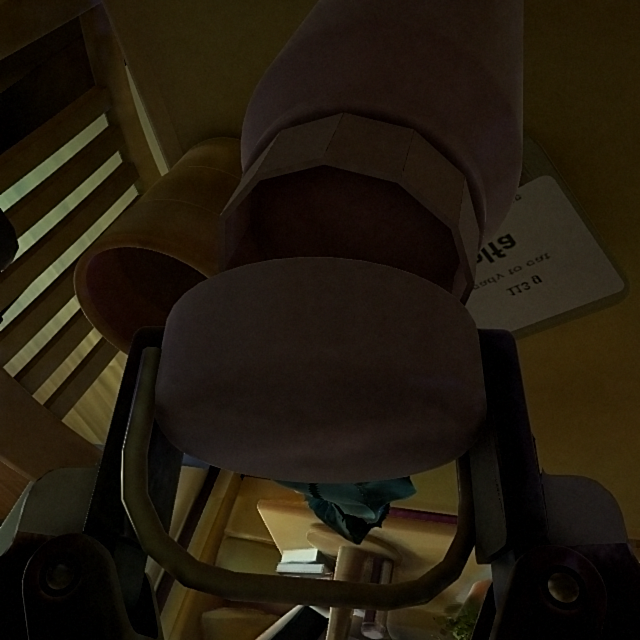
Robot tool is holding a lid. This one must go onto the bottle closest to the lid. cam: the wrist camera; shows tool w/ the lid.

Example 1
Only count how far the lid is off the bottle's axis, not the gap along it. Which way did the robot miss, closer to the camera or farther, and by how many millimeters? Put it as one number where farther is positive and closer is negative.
+6.6 mm

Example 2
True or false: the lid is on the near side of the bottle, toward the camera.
False

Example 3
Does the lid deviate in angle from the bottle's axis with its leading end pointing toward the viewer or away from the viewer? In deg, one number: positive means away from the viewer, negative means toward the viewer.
-11

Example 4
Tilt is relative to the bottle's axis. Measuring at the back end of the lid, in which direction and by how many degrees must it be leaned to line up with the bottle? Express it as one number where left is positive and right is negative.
+14°

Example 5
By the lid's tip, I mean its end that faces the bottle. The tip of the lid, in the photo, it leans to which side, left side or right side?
left
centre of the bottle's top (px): (339, 276)
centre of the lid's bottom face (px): (321, 346)
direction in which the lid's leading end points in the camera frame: [0.03, -0.86, 0.51]
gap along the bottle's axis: 13.7 mm
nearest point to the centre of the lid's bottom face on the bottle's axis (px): (323, 323)
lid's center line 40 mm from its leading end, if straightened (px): (257, 540)
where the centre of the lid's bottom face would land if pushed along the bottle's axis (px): (336, 299)
